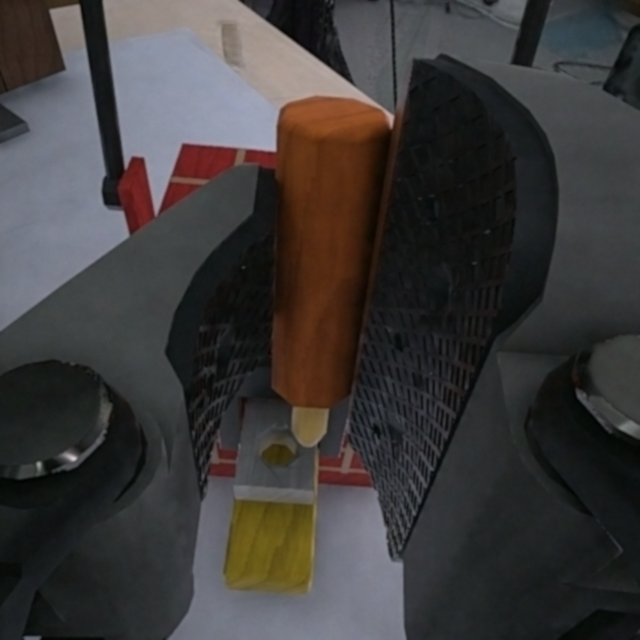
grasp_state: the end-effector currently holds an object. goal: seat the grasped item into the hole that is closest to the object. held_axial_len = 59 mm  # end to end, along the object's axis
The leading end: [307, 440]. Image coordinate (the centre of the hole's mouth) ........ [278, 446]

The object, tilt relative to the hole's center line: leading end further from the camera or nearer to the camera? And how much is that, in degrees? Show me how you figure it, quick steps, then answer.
If it were straight, the object would be seen about 27° from end-on
It's seen about 39° from end-on
Its rear end leans 39 - 27 = 12° further from the camera, so its leading end points nearer to the camera
Answer: nearer, 12°
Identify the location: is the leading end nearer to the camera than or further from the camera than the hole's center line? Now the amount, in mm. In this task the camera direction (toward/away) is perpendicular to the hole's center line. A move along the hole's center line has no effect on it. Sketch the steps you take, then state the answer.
Leading end at [307, 440], hole at [278, 446]
Gap along the axis ≈ 14.6 mm
Pushed straight in, it lands at [303, 474]
Its miss has a component of 25.8 px nearer to the camera
Scale that way ≈ 4.57 px/mm
Offset = 25.8 / 4.57 = 5.6 mm
Answer: nearer, 5.6 mm
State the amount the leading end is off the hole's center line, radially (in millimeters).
8.0 mm
